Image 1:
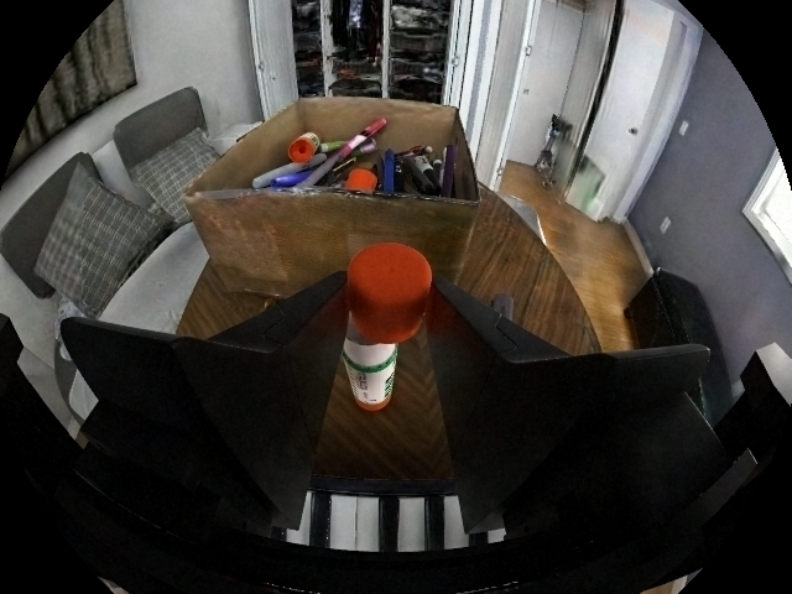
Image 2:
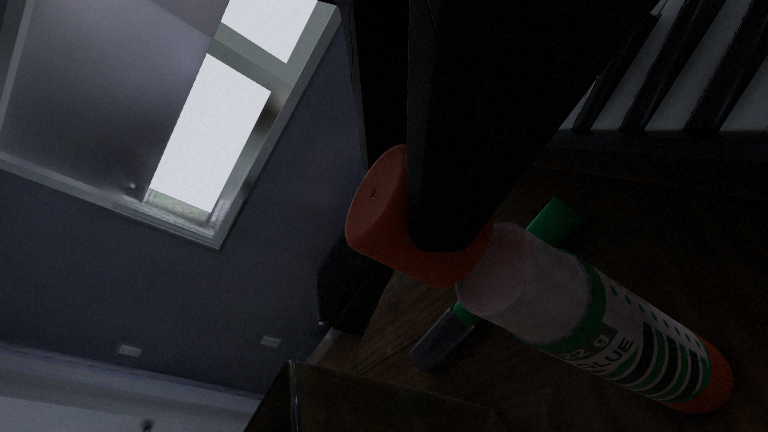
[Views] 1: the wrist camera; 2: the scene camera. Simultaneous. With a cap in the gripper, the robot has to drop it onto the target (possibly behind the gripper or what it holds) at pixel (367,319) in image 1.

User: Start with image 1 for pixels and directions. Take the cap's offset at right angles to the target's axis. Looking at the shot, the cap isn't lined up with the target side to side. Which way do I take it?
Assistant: Left
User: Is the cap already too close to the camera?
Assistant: Yes
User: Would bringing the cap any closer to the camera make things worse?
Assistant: Yes
